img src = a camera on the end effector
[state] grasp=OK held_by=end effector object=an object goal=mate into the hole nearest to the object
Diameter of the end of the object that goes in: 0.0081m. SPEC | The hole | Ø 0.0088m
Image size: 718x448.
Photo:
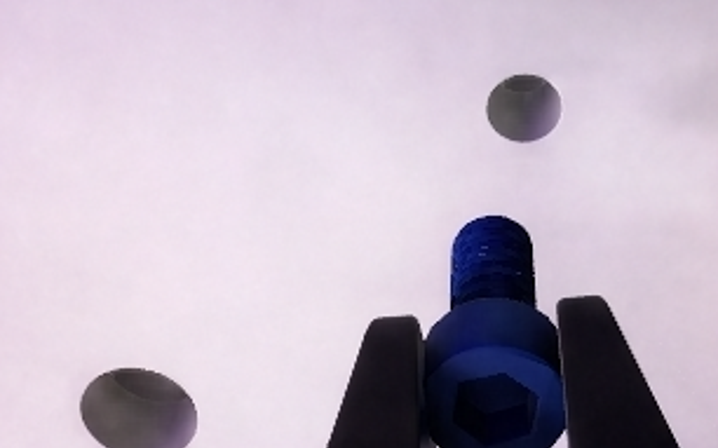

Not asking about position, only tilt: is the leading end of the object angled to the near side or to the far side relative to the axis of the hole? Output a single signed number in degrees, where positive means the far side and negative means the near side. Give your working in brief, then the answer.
Leading end at [492, 248]
20 mm back along its center line: [494, 355]
If it were straight, that would be at [492, 368]
The difference has a component of 12.9 px to the near side
At about 9.07 px/mm, that's 12.9 / 9.07 = 1.4 mm
Its back end leans asin(1.4 / 20) = 4° that way, so its leading end points to the far side
Answer: 4
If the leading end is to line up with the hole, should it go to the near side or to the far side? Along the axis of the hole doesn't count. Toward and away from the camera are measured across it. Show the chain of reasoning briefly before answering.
Leading end at [492, 248], hole at [524, 109]
Gap along the axis ≈ 35.7 mm
Pushed straight in, it lands at [492, 91]
Its miss has a component of 18.8 px to the near side
Scale that way ≈ 7.45 px/mm
Offset = 18.8 / 7.45 = 2.5 mm
Answer: Far side
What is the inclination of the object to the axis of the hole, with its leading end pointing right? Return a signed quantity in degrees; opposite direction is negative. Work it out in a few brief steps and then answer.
Leading end at [492, 248]
20 mm back along its center line: [494, 355]
If it were straight, that would be at [492, 368]
The difference has a component of 2.4 px right
At about 11.35 px/mm, that's 2.4 / 11.35 = 0.2 mm
Its back end leans asin(0.2 / 20) = 1° that way, so its leading end points left
Answer: -1
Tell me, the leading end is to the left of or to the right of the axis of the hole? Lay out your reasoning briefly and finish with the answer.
Leading end at [492, 248], hole at [524, 109]
Gap along the axis ≈ 35.7 mm
Pushed straight in, it lands at [492, 91]
Its miss has a component of 31.6 px left
Scale that way ≈ 8.25 px/mm
Offset = 31.6 / 8.25 = 3.8 mm
Answer: Left
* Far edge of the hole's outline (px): [524, 142]
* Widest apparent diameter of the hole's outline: 74 px
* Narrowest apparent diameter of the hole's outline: 66 px
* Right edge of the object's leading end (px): [533, 247]
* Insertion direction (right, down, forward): [0.05, -0.57, 0.82]
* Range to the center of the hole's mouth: 17.3 cm
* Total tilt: 4°
